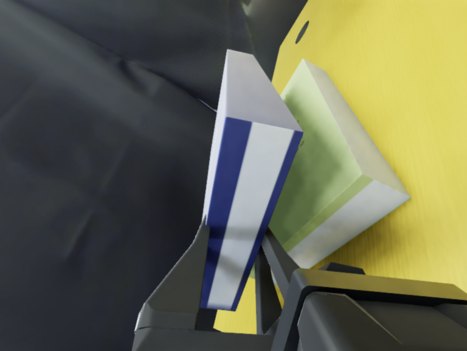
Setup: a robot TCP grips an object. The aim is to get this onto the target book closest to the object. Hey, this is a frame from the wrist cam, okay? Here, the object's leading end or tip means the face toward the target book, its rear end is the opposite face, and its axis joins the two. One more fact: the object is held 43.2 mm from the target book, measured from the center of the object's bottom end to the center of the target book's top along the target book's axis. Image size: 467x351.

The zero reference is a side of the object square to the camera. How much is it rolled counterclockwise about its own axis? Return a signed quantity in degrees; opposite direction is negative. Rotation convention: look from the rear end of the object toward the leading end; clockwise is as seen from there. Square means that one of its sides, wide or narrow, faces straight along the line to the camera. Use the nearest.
-27

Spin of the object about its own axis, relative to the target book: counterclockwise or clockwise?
Counterclockwise

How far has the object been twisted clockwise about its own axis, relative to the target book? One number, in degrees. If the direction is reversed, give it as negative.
-8

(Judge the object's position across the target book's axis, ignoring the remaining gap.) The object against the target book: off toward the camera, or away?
toward the camera

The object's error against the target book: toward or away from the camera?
Toward

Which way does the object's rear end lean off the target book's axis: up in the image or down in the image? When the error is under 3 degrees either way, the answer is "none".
Down

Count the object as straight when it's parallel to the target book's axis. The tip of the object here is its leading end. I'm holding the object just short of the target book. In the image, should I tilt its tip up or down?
Down

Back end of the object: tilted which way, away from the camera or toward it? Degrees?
Away from the camera, 3°

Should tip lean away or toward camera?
away

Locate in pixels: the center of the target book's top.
(279,147)

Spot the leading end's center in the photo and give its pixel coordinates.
(247,150)

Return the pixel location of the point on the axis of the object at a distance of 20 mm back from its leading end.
(228,147)

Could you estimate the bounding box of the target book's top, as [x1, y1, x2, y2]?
[246, 57, 363, 276]

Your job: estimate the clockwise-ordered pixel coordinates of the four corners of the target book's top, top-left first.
(302,57), (363,173), (246,276), (252,138)

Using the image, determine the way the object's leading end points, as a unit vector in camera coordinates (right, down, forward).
[0.98, 0.15, 0.12]

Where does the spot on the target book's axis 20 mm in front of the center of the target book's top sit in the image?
(265,140)

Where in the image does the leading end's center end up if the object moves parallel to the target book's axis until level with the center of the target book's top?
(281,166)

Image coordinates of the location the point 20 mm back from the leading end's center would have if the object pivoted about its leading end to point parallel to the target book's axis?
(230,143)
